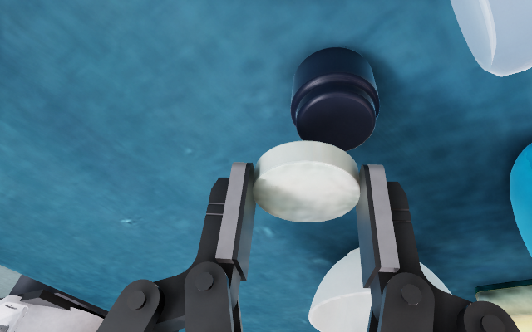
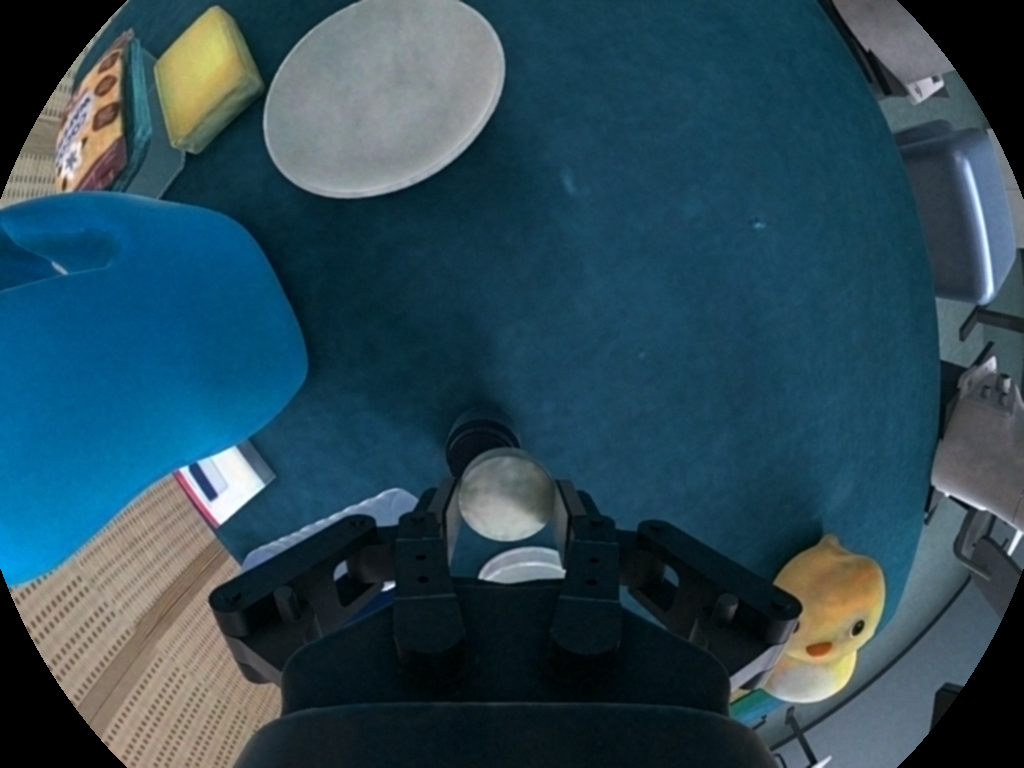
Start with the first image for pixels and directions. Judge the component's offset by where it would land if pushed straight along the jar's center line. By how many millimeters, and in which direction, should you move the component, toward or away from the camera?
1.0 mm toward the camera

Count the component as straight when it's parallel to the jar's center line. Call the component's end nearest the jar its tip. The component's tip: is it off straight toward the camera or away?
Toward, by 4°.

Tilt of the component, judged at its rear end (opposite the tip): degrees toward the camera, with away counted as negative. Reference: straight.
-4°

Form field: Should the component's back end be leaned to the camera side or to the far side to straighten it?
The back end should be leaned 4° to the camera side.

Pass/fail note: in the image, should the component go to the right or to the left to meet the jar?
To the right

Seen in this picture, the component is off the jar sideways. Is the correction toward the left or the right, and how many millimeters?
Toward the right, 12.6 mm
